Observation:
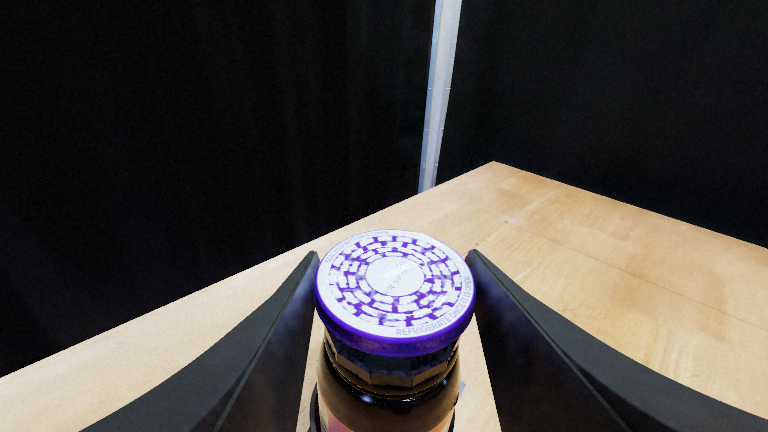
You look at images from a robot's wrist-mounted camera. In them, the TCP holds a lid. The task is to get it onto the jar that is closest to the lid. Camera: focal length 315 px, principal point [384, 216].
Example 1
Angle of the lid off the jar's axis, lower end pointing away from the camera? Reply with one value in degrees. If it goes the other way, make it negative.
1
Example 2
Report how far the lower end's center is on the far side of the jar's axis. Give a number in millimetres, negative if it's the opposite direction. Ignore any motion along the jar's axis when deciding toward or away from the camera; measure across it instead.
0.5
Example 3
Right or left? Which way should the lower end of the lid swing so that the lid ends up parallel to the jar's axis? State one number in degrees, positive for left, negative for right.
1
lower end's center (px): [394, 287]
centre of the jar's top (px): [393, 313]
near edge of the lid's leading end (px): [387, 358]
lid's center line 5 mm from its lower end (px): [394, 278]
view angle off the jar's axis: 42°
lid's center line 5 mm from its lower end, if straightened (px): [394, 278]
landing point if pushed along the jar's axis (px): [391, 312]
